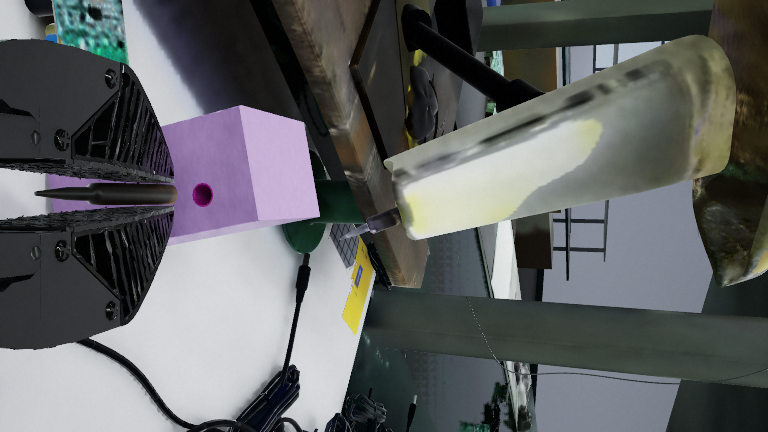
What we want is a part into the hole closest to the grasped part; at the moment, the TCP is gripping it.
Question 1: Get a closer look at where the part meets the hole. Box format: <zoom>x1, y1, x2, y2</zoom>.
<zoom>70, 130, 250, 310</zoom>
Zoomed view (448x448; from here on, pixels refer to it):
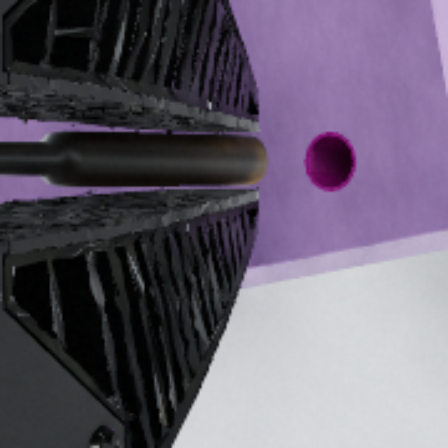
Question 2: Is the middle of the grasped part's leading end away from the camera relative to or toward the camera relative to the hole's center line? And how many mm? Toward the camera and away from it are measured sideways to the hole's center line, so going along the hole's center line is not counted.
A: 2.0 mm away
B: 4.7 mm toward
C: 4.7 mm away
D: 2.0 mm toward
A
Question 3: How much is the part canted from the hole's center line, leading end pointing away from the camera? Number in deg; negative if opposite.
-13
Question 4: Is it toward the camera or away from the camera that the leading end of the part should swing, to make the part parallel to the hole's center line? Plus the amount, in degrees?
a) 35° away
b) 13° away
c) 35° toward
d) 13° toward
b
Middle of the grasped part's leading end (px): (251, 160)
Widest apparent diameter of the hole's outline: 52 px
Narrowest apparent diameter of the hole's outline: 44 px
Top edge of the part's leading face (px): (251, 134)
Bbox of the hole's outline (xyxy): [307, 135, 353, 187]
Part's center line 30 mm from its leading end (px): (41, 158)
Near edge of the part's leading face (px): (269, 160)
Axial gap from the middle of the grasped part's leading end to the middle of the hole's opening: 14.8 mm
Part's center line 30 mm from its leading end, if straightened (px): (84, 158)
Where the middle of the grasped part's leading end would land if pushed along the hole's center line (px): (318, 161)
